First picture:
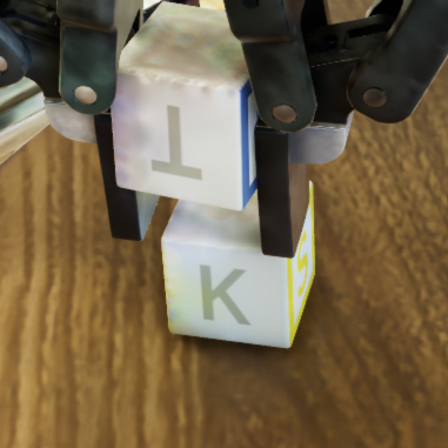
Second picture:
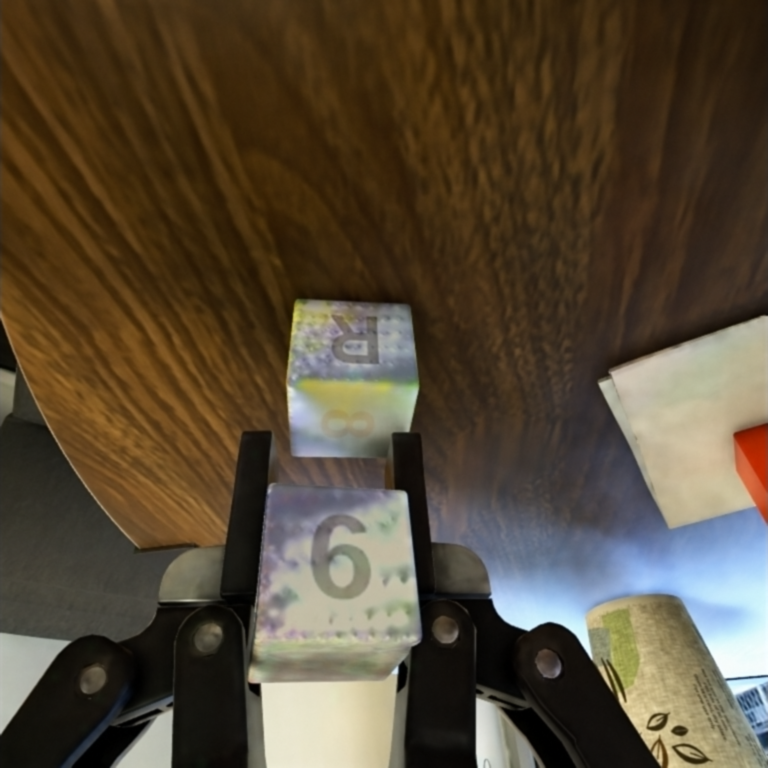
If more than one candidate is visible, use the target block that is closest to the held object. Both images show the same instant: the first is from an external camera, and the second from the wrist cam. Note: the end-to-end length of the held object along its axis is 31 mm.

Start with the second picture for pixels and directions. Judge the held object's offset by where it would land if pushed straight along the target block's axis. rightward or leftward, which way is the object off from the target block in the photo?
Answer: leftward
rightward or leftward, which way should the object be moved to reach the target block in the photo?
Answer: rightward
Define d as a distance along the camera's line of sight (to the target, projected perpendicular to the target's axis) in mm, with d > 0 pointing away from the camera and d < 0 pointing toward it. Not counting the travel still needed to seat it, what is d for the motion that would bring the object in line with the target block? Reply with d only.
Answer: -10.4
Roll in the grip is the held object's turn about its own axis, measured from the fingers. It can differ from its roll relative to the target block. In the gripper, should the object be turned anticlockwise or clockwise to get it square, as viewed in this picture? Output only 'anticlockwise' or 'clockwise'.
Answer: anticlockwise
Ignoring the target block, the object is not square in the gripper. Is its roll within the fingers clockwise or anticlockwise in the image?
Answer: Clockwise
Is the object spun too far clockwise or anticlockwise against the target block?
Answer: clockwise
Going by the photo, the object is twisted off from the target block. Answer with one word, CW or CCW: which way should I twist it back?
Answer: CCW
